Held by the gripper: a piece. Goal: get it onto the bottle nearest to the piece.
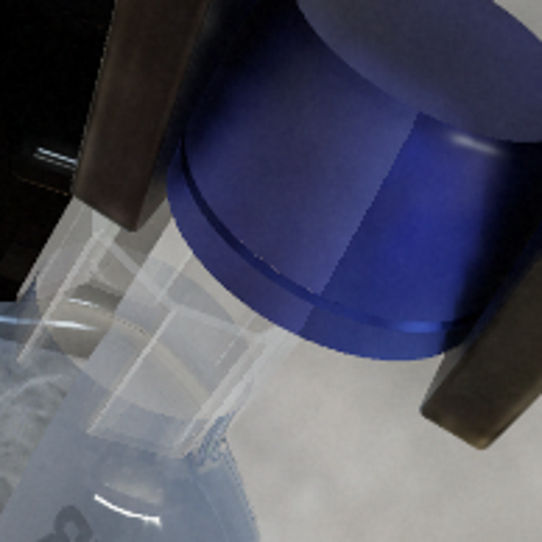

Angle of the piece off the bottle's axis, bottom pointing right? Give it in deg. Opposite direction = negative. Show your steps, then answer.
Bottom at (327, 238)
20 mm back along its center line: (430, 54)
If it were straight, that would be at (462, 60)
The difference has a component of 31.0 px left
At about 12.42 px/mm, that's 31.0 / 12.42 = 2.5 mm
Its back end leans asin(2.5 / 20) = 7° that way, so its bottom points right
Answer: 7
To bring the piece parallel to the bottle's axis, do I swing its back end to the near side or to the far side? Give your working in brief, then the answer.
If it were straight, the piece would be seen about 65° from end-on
It's seen about 56° from end-on
Its back end leans 65 - 56 = 9° to the near side, so its bottom points to the far side
Answer: far side
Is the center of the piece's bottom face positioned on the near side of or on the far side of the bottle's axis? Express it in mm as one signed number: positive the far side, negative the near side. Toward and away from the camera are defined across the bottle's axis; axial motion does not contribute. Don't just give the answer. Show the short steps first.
Bottom at (327, 238), bottle at (205, 244)
Gap along the axis ≈ 9.4 mm
Pushed straight on, it lands at (273, 309)
Its miss has a component of 11.8 px to the near side
Scale that way ≈ 5.1 px/mm
Offset = 11.8 / 5.1 = 2.3 mm
Answer: -2.3
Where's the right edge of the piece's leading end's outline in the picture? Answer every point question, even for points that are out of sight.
(476, 325)
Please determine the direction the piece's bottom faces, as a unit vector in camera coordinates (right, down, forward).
[-0.37, 0.63, 0.68]
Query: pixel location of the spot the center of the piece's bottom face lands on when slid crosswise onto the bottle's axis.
(254, 171)
